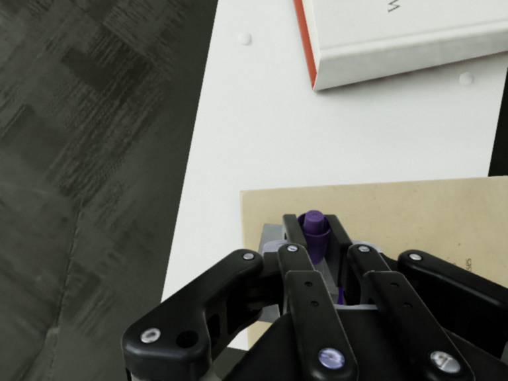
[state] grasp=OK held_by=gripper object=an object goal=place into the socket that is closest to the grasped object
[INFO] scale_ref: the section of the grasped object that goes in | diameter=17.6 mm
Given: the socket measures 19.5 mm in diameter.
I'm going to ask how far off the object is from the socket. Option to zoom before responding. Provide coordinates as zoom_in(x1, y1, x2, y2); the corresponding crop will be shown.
zoom_in(250, 200, 360, 310)
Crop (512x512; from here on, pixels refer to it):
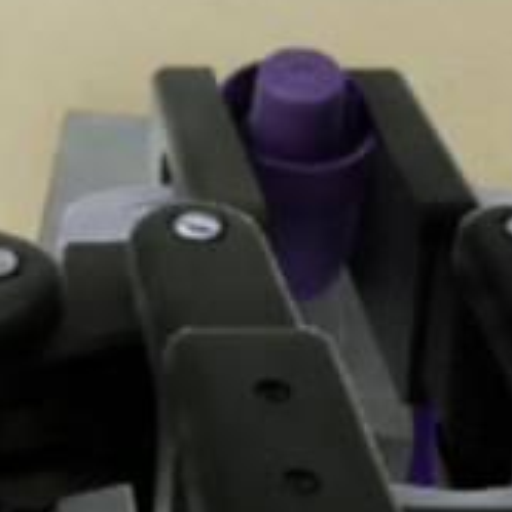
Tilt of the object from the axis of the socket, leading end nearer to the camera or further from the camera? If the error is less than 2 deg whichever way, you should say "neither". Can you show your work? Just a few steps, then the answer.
Leading end at [276, 252]
20 mm back along its center line: [294, 132]
If it were straight, that would be at [294, 122]
The difference has a component of 9.1 px nearer to the camera
At about 5.58 px/mm, that's 9.1 / 5.58 = 1.6 mm
Its tail end leans asin(1.6 / 20) = 5° that way, so its leading end points further from the camera
Answer: further
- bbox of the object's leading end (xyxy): [209, 202, 344, 305]
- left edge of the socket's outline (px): [186, 303]
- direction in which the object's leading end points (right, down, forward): [0.01, 0.80, 0.60]
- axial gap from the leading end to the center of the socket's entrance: 10.9 mm
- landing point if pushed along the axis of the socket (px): [268, 316]
